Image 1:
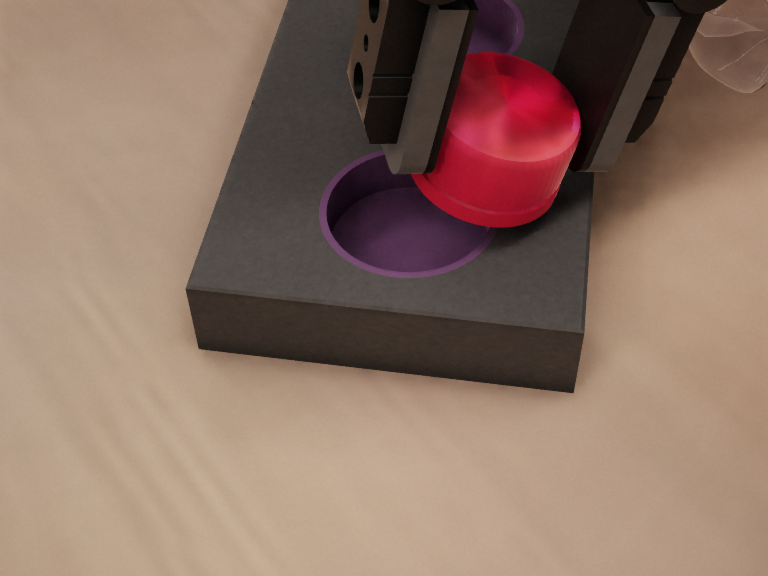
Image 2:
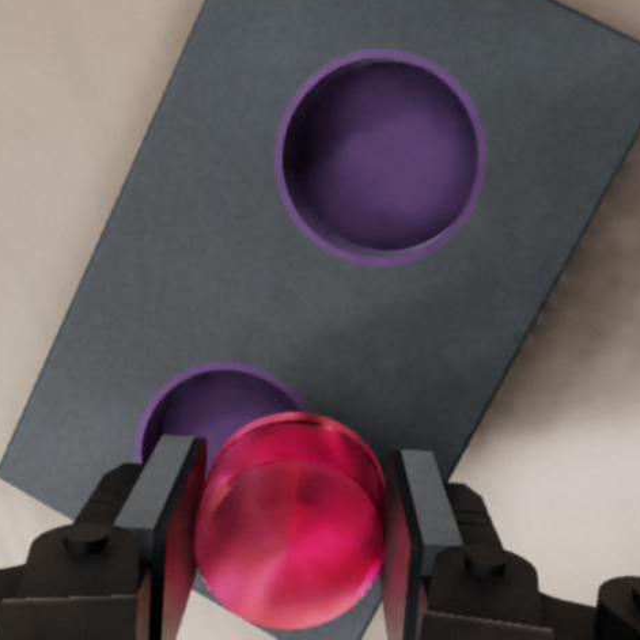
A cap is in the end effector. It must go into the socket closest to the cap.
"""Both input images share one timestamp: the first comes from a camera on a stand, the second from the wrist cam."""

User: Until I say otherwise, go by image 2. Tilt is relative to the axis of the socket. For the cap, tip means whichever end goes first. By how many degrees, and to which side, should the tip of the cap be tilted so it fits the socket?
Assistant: 11° to the right

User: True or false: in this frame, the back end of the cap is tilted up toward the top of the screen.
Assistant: False

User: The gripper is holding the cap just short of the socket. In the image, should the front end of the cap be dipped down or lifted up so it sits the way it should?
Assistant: down

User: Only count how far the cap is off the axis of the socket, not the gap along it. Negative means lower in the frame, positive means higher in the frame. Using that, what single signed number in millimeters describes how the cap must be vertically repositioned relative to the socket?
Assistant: +2 mm

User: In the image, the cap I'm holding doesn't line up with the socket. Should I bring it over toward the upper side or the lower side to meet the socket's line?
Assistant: upper

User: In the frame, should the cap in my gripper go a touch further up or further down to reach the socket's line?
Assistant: up

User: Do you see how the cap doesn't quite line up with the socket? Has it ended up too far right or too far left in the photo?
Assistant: It's ended up too far right.

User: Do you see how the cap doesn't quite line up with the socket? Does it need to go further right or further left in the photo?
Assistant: It needs to go further left.
